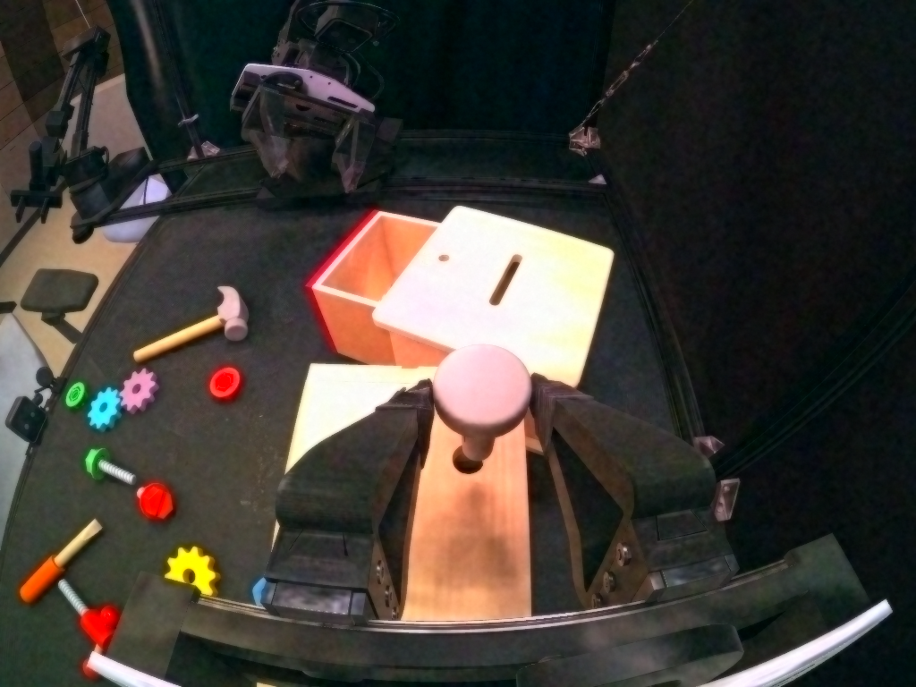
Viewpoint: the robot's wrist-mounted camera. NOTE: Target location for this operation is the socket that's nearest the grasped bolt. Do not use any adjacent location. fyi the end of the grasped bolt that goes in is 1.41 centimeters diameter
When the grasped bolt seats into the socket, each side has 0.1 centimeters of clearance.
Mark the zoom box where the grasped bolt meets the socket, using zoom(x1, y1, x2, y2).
zoom(410, 370, 540, 500)
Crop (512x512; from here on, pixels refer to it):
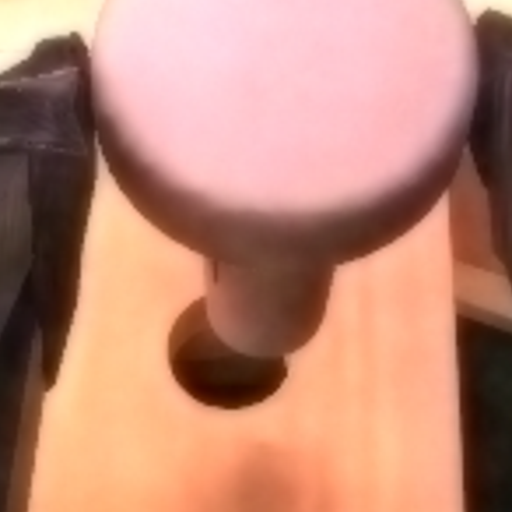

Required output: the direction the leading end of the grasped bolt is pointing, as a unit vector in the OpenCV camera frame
[0.01, 0.61, 0.79]

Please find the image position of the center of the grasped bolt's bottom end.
[265, 304]

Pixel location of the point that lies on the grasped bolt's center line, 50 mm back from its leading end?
[284, 77]

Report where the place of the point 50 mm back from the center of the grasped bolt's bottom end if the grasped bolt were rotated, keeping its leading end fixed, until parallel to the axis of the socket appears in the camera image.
[287, 84]

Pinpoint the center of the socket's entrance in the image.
[230, 349]

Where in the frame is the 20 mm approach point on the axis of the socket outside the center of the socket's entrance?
[233, 289]

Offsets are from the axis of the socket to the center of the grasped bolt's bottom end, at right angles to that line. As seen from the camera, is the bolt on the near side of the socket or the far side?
near

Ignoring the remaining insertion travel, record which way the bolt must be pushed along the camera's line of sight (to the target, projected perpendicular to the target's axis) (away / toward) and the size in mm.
Away, 4.1 mm

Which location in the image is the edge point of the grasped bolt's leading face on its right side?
[325, 308]

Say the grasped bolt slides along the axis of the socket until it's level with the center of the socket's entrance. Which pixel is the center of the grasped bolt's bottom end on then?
[257, 381]

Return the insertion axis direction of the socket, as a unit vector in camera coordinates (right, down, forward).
[0.00, 0.60, 0.80]

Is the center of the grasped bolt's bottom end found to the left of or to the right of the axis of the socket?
Right

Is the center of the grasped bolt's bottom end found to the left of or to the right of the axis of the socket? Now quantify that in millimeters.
Right, 3.9 mm

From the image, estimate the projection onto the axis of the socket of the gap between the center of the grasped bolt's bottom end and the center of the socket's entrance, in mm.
26.2 mm

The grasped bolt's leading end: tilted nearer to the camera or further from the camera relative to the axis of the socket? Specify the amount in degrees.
Nearer, 1°

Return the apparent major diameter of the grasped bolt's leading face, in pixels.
120 px

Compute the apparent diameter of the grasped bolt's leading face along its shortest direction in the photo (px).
110 px

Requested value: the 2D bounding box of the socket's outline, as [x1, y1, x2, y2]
[167, 292, 293, 409]
